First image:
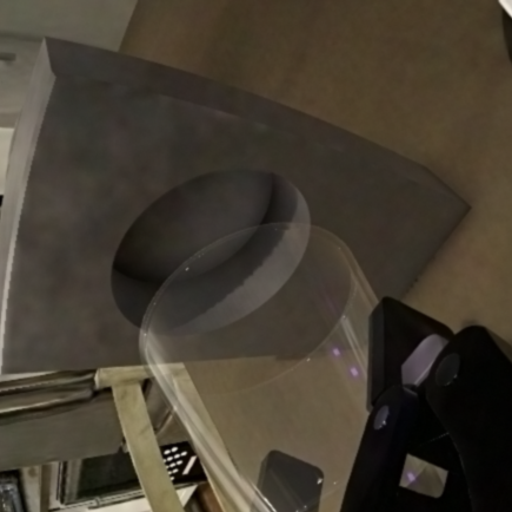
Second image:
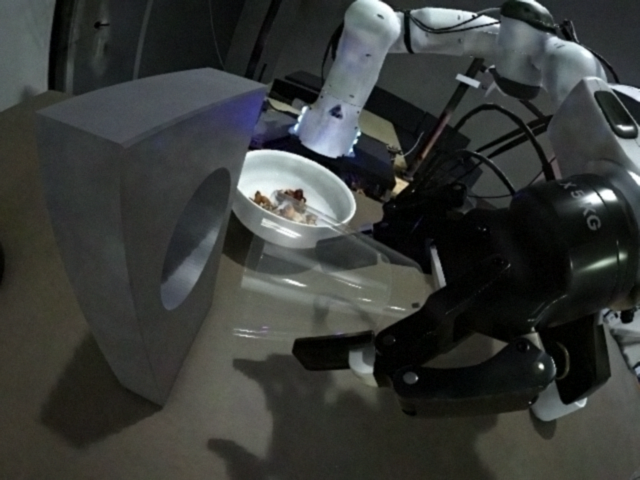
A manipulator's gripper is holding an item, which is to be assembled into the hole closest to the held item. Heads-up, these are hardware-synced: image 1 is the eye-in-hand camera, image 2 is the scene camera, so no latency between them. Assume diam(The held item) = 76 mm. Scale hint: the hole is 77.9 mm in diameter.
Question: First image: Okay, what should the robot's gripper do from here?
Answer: Swing the item's tail end 5° away from the viewer, pivoting on its leading end. Then push it straight in.
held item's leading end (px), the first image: (254, 322)
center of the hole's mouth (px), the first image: (216, 262)
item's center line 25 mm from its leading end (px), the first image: (288, 380)
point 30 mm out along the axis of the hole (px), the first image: (251, 321)
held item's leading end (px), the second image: (253, 261)
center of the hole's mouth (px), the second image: (198, 239)
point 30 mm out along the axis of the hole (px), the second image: (251, 262)
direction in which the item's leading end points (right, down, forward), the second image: [-0.95, -0.29, -0.12]
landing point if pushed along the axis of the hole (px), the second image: (199, 238)
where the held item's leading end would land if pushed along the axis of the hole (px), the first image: (217, 260)

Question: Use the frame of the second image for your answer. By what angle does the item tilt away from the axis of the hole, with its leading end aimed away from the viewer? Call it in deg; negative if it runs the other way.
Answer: 1
